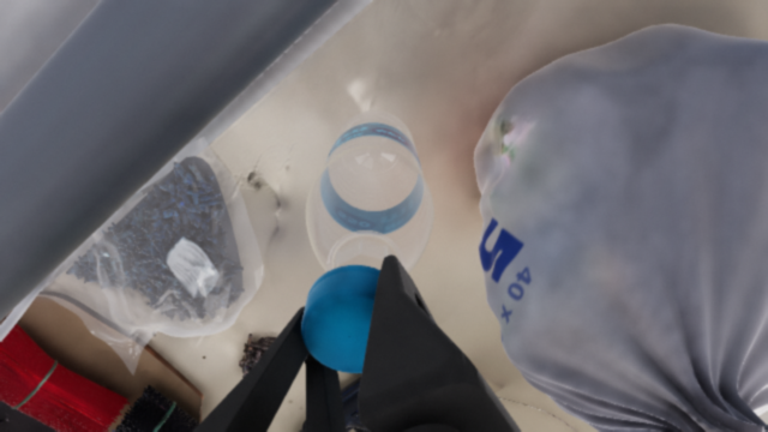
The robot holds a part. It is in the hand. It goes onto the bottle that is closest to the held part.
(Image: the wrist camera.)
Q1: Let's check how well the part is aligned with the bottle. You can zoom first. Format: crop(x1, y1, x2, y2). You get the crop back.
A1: crop(290, 200, 460, 370)
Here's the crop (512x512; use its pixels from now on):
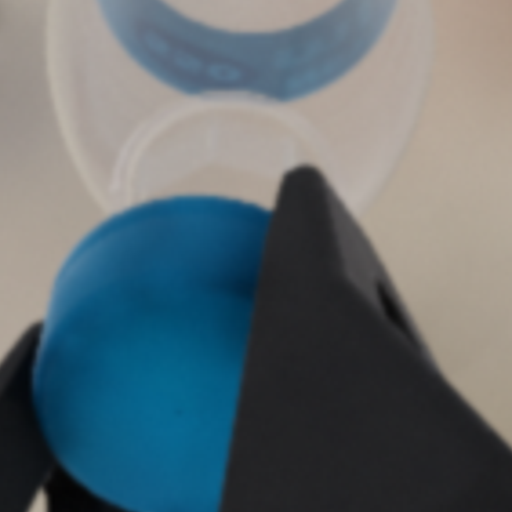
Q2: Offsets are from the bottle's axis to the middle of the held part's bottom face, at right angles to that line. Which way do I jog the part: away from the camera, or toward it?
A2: away
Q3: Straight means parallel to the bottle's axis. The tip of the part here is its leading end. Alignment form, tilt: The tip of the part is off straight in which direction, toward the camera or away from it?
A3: The tip is off straight by 6° toward the camera.
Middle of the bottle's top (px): (226, 252)
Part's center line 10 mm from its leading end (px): (195, 382)
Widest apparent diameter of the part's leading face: 303 px
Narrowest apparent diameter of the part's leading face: 241 px
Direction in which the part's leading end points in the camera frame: [0.01, -0.46, 0.89]
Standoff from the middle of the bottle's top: 19.2 mm
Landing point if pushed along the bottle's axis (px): (210, 234)
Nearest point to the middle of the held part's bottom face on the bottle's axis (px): (219, 340)
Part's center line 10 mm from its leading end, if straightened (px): (196, 373)
